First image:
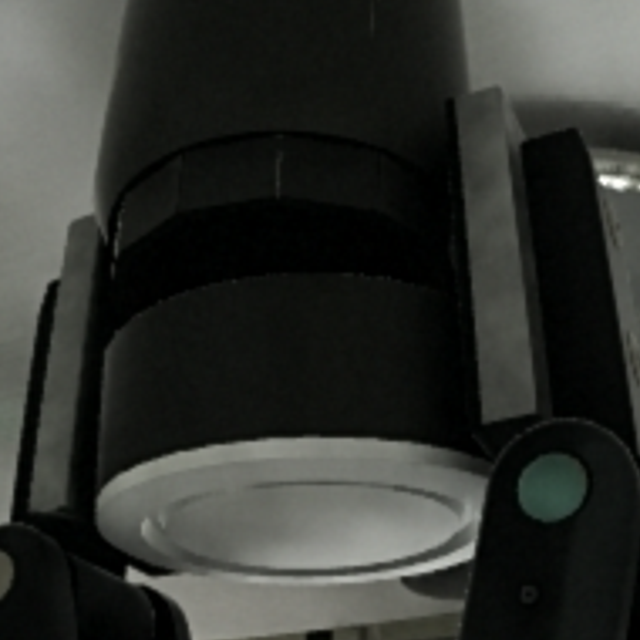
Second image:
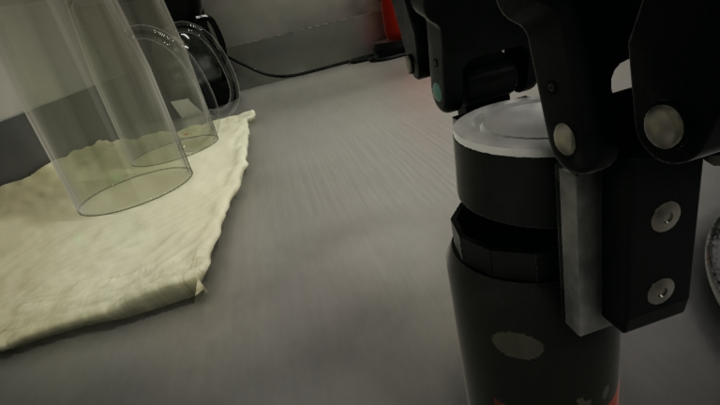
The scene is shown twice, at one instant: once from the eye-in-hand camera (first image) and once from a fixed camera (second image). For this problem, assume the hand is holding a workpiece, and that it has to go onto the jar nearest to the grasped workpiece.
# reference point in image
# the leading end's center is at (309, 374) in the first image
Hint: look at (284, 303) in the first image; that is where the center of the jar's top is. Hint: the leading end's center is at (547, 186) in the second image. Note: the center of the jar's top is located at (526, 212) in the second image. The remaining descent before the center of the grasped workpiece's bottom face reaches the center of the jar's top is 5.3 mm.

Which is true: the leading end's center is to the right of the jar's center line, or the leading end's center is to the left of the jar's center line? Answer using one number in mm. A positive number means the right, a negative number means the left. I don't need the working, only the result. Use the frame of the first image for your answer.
2.6
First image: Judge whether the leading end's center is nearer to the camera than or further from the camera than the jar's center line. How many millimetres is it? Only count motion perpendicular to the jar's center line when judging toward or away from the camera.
further, 5.0 mm
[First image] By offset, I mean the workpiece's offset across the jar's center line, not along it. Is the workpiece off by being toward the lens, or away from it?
Away from the lens, 5.0 mm.
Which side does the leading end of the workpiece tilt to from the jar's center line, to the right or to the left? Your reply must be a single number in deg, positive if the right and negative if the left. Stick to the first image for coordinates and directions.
-1
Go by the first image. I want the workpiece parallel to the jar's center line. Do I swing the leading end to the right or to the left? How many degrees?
right, 1°
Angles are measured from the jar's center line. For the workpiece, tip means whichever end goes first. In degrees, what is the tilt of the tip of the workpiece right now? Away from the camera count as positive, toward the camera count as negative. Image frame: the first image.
-3°
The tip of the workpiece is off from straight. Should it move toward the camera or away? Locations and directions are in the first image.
away
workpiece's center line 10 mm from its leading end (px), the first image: (310, 467)
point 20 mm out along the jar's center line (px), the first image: (281, 491)
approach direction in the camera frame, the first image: [-0.02, -0.86, 0.52]
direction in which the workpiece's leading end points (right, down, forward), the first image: [-0.04, -0.88, 0.48]
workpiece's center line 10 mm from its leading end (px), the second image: (547, 145)
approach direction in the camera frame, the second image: [0.21, 0.89, 0.41]
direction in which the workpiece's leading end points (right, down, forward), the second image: [0.16, 0.90, 0.41]
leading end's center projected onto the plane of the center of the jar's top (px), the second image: (548, 206)
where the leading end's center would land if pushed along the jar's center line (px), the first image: (309, 329)
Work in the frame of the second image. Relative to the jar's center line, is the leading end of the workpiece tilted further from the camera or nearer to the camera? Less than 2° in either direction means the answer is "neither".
neither
